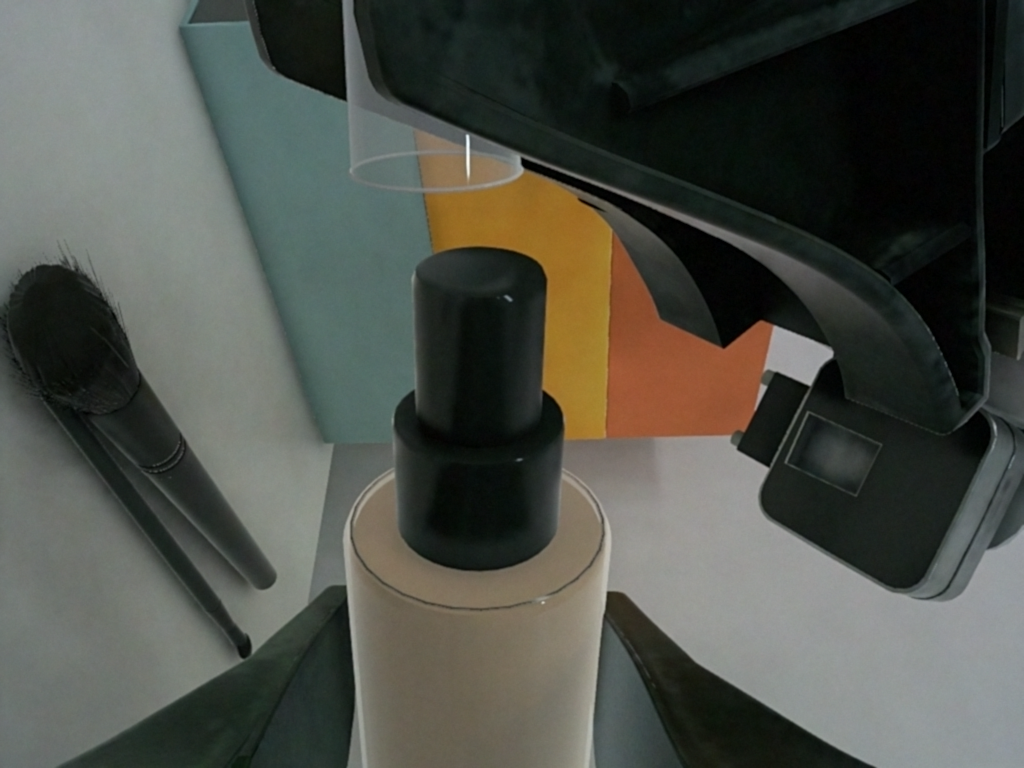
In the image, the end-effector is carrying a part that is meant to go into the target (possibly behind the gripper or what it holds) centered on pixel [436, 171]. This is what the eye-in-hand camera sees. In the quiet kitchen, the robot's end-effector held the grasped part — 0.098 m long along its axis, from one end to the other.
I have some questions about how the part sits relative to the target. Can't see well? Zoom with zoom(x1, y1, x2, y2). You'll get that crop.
zoom(170, 100, 780, 710)
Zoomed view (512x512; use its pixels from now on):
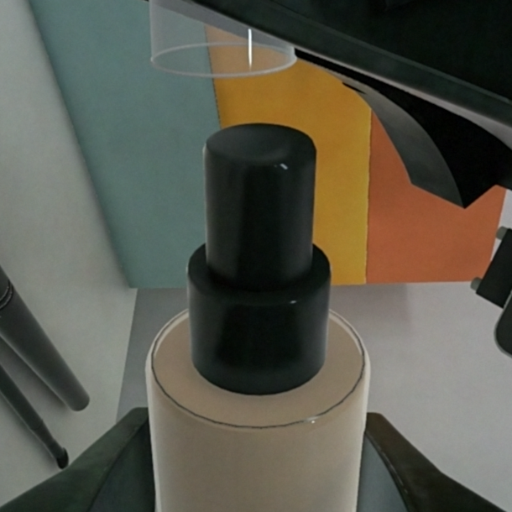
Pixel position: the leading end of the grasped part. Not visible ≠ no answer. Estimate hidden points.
(260, 140)
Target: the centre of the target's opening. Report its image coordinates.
(223, 59)
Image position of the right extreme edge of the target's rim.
(293, 59)
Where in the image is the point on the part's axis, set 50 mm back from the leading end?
(258, 407)
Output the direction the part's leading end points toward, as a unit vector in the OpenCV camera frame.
[0.02, -0.86, -0.50]
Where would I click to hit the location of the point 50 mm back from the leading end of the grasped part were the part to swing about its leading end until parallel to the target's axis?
(263, 422)
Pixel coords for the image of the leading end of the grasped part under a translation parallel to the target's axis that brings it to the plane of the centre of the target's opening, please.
(259, 85)
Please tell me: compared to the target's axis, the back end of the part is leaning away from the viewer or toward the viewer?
Away
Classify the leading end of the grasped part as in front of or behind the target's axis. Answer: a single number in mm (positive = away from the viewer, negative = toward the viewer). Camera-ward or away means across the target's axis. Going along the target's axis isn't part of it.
-15.6
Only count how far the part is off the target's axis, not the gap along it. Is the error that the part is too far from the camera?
No
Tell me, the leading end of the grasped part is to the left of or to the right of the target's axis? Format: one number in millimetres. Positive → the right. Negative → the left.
5.1
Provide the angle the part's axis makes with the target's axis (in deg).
5 degrees
